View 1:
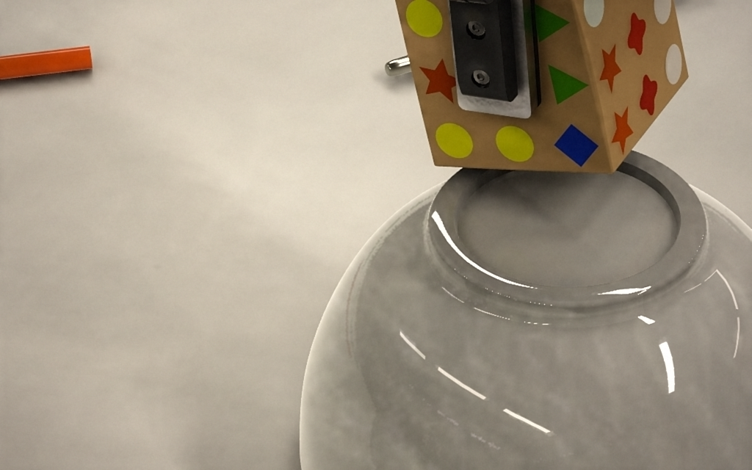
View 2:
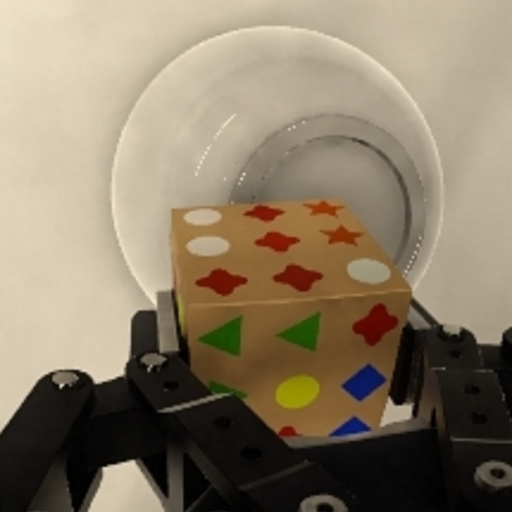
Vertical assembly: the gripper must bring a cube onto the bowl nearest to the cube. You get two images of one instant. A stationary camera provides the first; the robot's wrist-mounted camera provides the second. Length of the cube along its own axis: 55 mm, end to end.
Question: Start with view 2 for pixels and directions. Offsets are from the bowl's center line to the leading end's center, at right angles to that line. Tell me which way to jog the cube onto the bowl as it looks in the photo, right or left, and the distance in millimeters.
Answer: Right, 29 millimeters

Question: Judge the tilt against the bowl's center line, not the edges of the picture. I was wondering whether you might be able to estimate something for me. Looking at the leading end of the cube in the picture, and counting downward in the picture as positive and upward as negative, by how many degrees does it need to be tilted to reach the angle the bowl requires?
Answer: +15°

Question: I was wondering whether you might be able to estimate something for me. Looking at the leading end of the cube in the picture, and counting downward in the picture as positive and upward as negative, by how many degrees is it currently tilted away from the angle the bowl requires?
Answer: -15°

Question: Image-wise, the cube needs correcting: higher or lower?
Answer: Higher
